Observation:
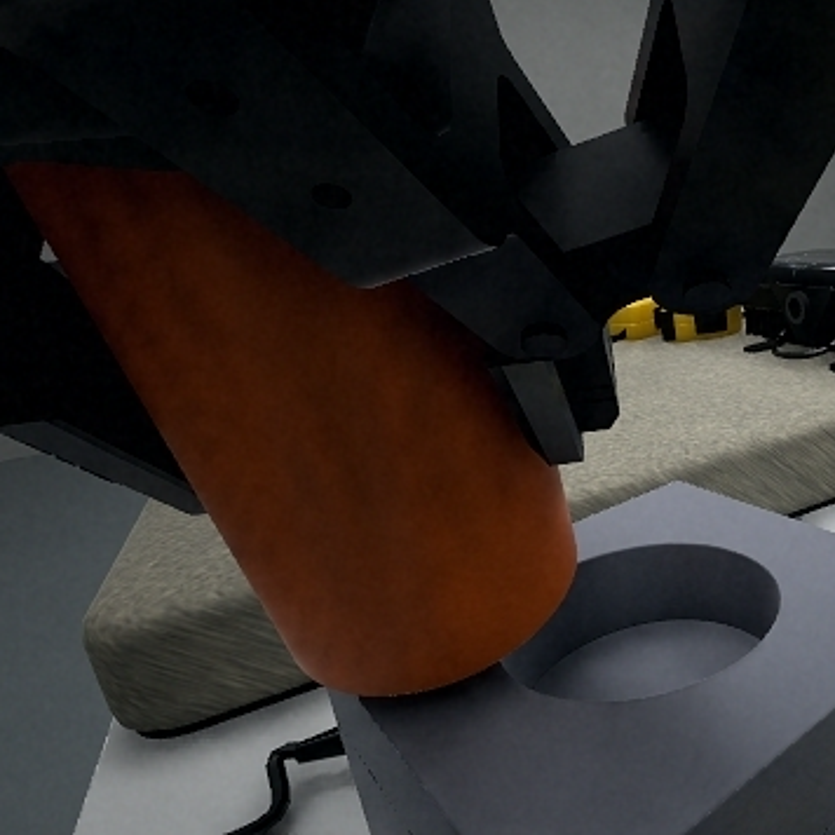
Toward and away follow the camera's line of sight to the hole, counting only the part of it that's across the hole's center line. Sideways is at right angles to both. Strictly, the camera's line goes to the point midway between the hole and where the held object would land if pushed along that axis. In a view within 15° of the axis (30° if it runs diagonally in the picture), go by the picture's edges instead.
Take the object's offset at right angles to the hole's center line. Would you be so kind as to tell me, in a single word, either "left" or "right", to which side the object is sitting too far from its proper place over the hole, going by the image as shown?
left
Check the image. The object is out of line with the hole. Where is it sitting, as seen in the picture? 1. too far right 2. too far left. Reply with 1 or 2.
2
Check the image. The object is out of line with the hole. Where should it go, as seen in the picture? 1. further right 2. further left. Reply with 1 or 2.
1
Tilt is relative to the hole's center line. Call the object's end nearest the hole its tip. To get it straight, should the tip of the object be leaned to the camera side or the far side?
Lean it 16° to the camera side.
